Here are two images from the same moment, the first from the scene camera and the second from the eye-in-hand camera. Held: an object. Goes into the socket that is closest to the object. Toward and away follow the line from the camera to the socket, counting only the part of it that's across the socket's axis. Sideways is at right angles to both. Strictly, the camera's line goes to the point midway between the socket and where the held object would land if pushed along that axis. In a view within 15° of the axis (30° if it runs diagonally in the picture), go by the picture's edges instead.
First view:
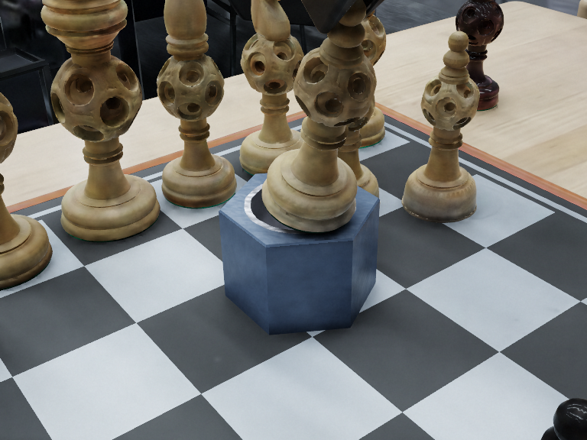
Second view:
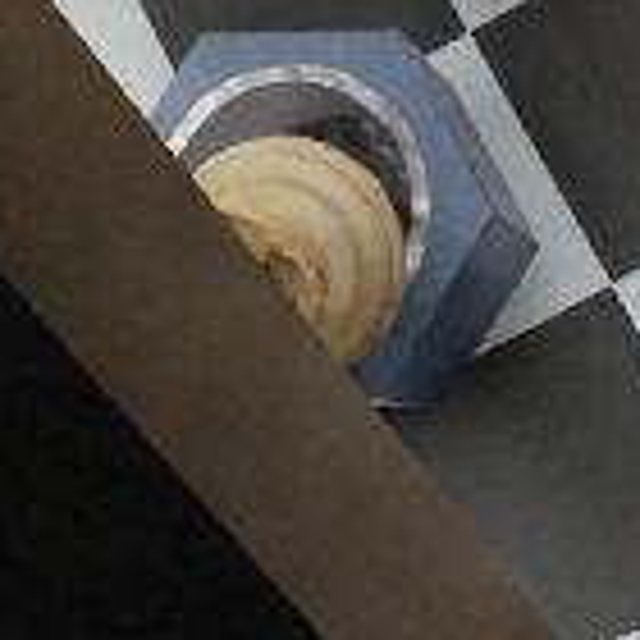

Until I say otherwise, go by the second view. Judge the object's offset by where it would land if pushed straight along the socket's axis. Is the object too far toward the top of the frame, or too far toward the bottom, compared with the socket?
Too far toward the bottom
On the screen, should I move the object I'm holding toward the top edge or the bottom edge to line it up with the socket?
top
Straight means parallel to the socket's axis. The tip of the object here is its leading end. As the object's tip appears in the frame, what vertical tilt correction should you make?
Tip tilted down
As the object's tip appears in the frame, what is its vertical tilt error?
Tip tilted up
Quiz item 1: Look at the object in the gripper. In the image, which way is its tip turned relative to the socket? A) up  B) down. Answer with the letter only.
A
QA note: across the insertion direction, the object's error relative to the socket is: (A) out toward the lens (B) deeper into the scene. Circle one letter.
A
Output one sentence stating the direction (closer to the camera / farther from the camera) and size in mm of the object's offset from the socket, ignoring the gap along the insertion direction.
The object is 4 mm closer to the camera.
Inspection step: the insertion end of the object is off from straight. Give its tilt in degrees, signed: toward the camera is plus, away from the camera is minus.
-12°
